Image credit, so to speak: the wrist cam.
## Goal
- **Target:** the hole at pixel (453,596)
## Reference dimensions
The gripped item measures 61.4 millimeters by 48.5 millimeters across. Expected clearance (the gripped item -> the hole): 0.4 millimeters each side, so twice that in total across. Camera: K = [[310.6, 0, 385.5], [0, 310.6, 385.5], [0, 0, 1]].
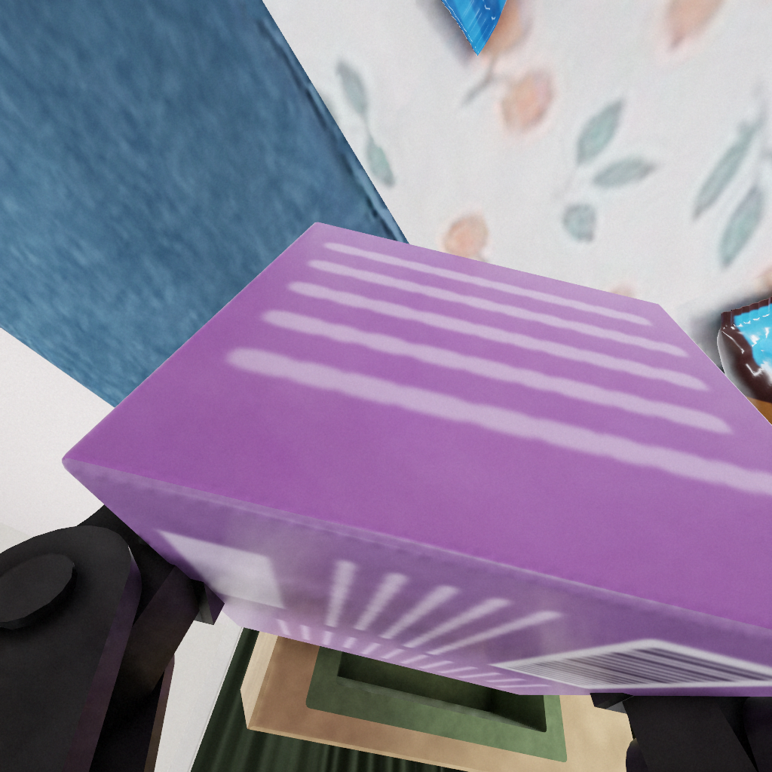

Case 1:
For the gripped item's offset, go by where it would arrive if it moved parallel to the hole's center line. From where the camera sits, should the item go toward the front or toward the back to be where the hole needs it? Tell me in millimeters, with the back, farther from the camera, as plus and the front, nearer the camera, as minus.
+23.6 mm
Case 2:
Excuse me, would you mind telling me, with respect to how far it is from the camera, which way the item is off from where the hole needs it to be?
Too near the camera
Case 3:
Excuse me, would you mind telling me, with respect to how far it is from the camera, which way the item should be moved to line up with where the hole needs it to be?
Farther from the camera
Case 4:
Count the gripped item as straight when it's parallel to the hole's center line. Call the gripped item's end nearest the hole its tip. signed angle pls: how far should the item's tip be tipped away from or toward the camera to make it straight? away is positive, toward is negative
-11°
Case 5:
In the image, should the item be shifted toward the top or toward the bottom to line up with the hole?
Toward the bottom
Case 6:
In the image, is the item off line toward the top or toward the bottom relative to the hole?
Toward the top
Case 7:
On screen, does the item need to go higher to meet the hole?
No
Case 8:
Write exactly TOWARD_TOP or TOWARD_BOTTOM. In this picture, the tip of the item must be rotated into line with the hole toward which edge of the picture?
TOWARD_TOP
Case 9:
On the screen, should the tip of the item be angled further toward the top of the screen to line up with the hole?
Yes
